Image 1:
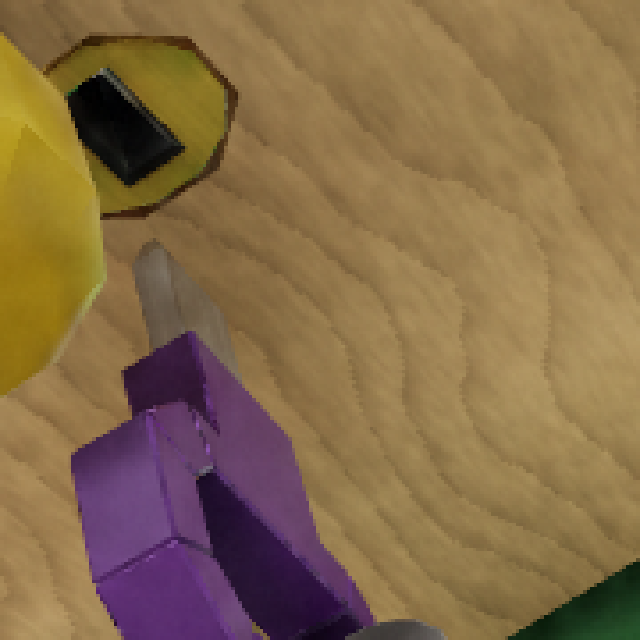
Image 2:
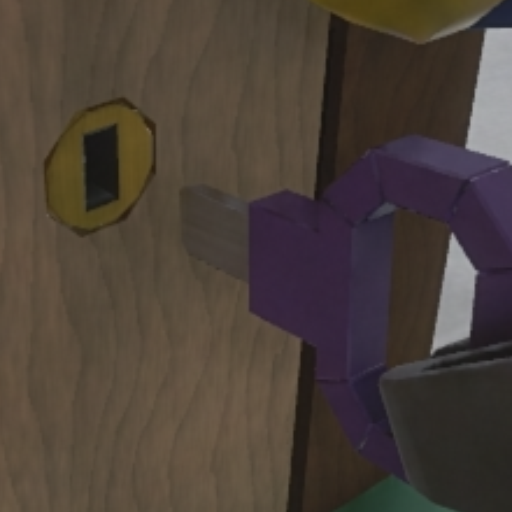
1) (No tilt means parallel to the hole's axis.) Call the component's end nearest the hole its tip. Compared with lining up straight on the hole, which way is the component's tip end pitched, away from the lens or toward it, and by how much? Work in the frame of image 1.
Away from the lens, 6.1°
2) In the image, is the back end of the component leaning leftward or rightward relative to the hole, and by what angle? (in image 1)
Leftward, 3.7°
